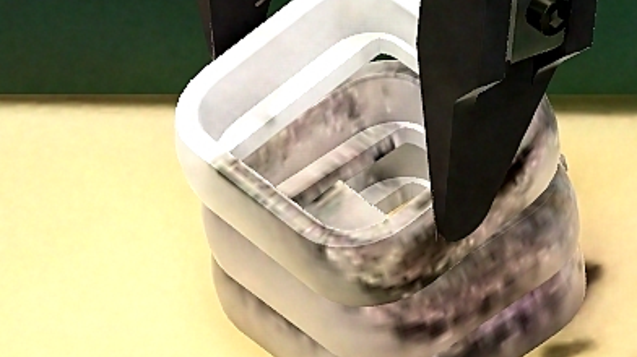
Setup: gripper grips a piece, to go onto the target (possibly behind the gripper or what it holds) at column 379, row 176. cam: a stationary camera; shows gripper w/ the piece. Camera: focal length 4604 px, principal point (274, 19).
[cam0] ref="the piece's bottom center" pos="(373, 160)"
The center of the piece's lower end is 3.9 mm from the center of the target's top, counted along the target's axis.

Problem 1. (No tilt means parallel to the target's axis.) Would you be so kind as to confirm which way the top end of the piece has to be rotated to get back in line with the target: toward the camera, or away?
Away
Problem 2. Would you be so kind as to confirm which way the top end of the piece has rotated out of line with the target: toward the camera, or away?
Toward
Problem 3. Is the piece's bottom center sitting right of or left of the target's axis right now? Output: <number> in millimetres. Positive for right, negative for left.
0
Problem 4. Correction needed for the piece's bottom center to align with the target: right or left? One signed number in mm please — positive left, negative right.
0
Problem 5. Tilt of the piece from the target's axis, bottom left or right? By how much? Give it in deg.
Right, 4 deg
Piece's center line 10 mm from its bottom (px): (356, 113)
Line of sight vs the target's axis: 51 deg
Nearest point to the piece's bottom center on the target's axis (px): (374, 156)
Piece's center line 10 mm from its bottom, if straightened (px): (359, 106)
